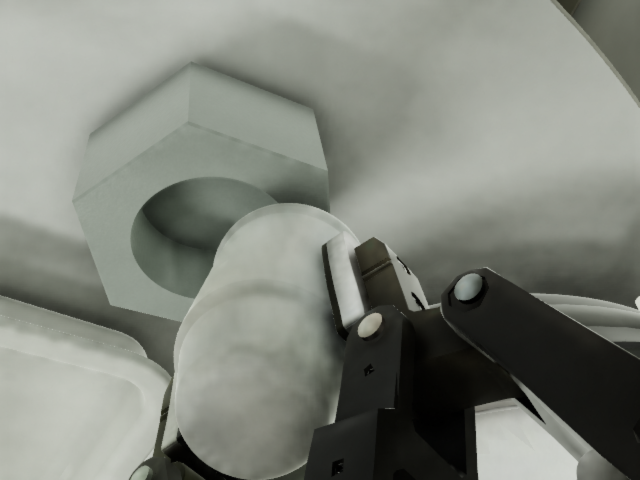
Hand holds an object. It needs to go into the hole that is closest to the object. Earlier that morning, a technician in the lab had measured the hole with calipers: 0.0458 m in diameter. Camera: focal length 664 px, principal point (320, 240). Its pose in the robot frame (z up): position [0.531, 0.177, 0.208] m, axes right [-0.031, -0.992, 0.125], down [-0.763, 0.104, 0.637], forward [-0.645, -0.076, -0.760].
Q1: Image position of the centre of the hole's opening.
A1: (213, 243)
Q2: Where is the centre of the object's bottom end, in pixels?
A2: (291, 277)
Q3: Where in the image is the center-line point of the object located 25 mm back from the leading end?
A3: (280, 315)
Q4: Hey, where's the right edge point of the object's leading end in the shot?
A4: (370, 276)
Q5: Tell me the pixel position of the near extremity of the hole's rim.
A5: (205, 176)
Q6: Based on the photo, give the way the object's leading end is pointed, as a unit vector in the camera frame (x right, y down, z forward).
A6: [0.07, -0.32, 0.95]
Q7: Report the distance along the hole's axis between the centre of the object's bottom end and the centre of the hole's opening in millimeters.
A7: 12.0 mm
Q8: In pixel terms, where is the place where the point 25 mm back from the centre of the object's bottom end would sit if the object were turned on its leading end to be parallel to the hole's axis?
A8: (300, 344)
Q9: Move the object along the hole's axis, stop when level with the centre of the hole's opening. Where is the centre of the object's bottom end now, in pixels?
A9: (288, 249)
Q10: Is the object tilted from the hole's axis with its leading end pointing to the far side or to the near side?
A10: Far side
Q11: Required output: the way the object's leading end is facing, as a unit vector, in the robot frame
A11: [-0.37, -0.17, -0.91]
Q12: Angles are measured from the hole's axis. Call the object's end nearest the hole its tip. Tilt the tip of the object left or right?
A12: Left
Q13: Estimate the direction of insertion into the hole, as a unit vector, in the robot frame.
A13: [0.00, 0.00, -1.00]
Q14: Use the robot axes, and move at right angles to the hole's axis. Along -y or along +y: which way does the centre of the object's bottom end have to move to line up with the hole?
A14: +y
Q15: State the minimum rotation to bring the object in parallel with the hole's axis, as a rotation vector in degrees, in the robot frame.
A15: [10, -22, 0]
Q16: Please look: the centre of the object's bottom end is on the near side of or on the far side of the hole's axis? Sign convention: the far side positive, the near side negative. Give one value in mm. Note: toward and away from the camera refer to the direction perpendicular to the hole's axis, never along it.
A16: 4.5
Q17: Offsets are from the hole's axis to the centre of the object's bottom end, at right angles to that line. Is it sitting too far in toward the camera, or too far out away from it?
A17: Too far out away from it
